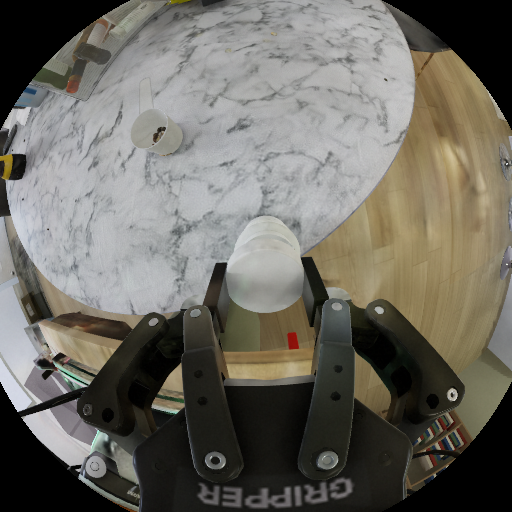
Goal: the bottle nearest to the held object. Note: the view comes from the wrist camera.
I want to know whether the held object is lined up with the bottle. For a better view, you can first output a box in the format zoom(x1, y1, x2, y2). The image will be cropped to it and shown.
zoom(190, 180, 340, 330)
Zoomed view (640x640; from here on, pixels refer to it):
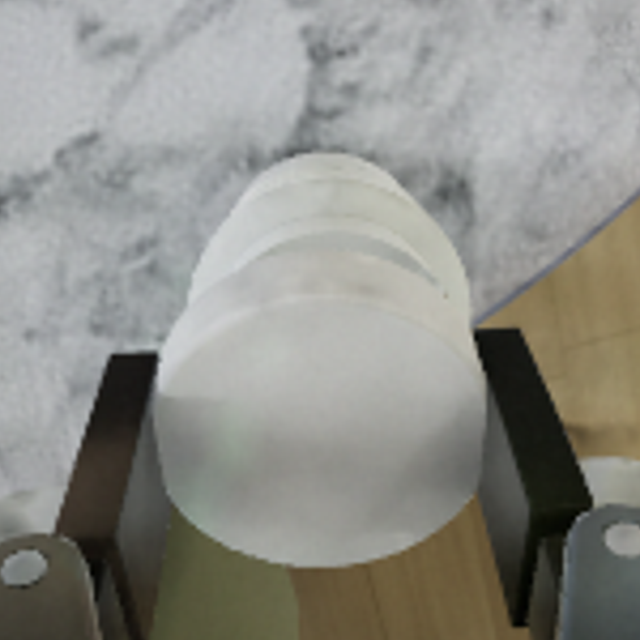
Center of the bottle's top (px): (333, 360)
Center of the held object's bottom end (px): (320, 395)
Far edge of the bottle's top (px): (339, 478)
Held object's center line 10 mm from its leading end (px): (321, 438)
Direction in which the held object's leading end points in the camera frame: [0.02, -0.52, 0.86]
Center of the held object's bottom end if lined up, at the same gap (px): (335, 383)
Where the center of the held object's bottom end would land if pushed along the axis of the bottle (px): (319, 371)

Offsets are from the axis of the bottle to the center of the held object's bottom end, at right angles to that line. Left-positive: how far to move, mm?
-2.3 mm

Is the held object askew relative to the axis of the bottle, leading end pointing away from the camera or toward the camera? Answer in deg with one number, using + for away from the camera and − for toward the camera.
-15

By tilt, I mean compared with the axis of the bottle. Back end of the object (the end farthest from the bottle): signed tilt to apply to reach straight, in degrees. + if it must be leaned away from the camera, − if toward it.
-15°

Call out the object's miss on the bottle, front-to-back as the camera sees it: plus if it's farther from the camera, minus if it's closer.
+1.6 mm

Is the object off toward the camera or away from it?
away
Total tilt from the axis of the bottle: 15 deg
